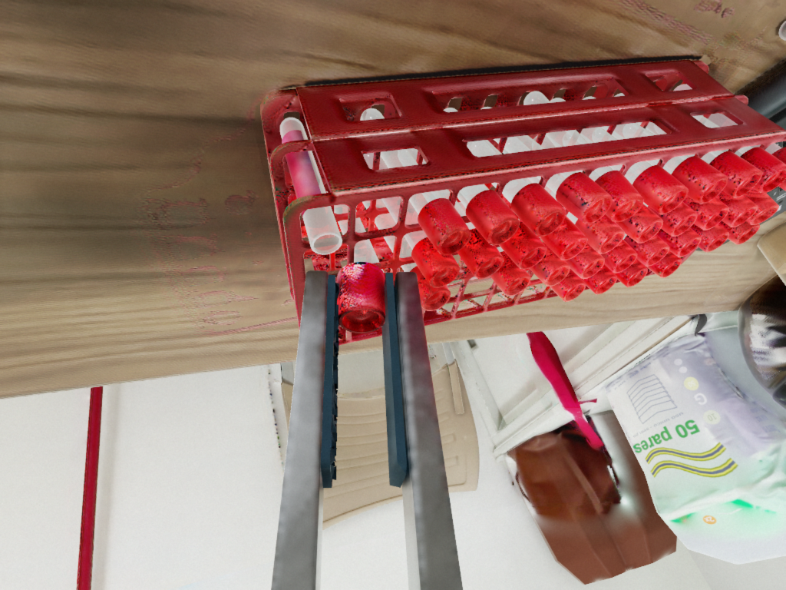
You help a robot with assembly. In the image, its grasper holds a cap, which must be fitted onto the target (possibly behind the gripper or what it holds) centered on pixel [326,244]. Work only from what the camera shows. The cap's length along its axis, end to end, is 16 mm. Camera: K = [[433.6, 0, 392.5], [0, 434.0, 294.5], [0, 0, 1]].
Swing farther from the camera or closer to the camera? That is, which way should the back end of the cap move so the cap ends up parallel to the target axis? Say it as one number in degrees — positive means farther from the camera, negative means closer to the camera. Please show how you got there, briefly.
Leading end at (361,276)
10 mm back along its center line: (361,303)
If it were straight, that would be at (369,302)
The difference has a component of 1.3 px closer to the camera
At about 1.85 px/mm, that's 1.3 / 1.85 = 0.7 mm
Its back end leans asin(0.7 / 10) = 4° that way, so its leading end points farther from the camera
Answer: 4
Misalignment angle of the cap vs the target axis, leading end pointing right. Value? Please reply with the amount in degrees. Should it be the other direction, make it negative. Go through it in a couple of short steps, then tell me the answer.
Leading end at (361,276)
10 mm back along its center line: (361,303)
If it were straight, that would be at (369,302)
The difference has a component of 8.2 px left
At about 3.42 px/mm, that's 8.2 / 3.42 = 2.4 mm
Its back end leans asin(2.4 / 10) = 14° that way, so its leading end points right
Answer: 14
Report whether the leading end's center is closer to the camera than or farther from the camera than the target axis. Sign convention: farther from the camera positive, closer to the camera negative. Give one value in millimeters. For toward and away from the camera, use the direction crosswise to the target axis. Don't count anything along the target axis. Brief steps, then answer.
Leading end at (361,276), target at (326,244)
Gap along the axis ≈ 24.3 mm
Pushed straight on, it lands at (342,221)
Its miss has a component of 17.3 px closer to the camera
Scale that way ≈ 2.01 px/mm
Offset = 17.3 / 2.01 = 8.6 mm
Answer: -8.6
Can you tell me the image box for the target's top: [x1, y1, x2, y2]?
[310, 232, 342, 255]
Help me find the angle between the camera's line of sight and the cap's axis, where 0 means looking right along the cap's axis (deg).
50
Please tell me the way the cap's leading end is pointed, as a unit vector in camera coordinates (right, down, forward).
[-0.06, -0.80, 0.60]
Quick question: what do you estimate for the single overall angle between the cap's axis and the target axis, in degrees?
14
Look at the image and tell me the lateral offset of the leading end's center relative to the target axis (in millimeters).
11.3
